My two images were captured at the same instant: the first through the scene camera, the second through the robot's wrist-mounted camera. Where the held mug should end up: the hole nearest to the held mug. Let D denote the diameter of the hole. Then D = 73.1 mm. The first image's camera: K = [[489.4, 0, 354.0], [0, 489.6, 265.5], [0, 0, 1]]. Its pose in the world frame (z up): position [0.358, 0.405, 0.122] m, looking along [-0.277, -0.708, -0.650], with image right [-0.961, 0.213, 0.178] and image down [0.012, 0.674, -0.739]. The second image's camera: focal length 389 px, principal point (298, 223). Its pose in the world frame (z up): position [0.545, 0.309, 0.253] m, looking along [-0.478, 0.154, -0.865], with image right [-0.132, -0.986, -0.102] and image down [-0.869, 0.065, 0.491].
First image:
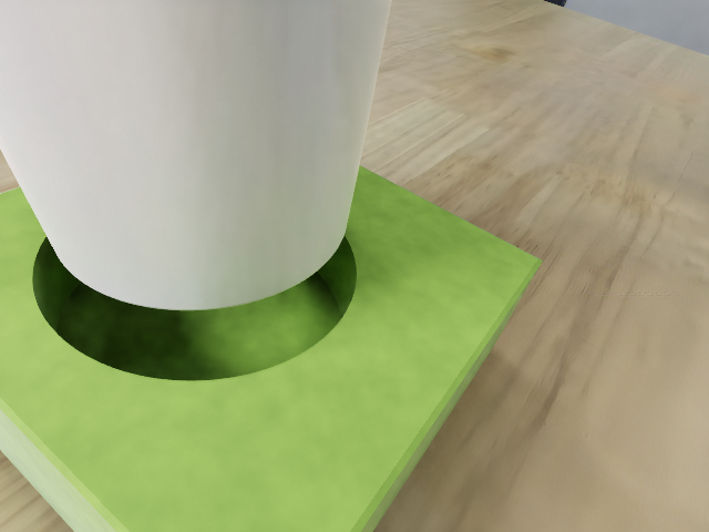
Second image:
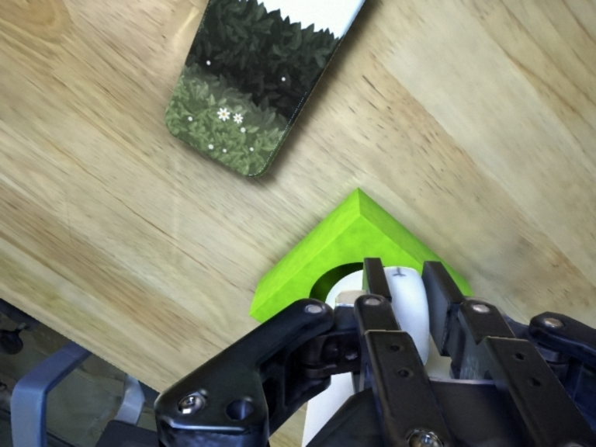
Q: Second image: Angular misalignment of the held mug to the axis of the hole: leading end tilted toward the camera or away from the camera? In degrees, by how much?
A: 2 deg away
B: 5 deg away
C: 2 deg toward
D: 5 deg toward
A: B
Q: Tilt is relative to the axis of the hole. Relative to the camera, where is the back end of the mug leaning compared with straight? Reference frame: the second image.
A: Toward the camera
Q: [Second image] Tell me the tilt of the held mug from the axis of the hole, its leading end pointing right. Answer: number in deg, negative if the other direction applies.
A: -1
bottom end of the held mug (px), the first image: (209, 213)
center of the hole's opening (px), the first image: (208, 254)
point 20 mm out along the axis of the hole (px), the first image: (206, 184)
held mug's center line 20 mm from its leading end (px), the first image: (200, 140)
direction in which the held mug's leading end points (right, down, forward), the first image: [-0.10, 0.75, 0.66]
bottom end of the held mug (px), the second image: (374, 310)
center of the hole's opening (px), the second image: (360, 305)
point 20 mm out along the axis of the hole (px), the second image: (361, 325)
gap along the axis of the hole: 5 mm
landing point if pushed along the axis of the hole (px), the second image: (373, 305)
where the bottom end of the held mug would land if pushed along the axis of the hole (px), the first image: (209, 230)
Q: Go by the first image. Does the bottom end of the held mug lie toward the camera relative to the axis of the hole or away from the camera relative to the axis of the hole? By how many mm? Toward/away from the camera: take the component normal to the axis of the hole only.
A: away, 9 mm
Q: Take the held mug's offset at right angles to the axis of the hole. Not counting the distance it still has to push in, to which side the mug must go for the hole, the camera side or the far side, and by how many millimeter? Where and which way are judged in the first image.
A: To the camera side, 9 mm.
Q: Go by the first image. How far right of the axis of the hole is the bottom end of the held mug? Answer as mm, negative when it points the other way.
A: 0
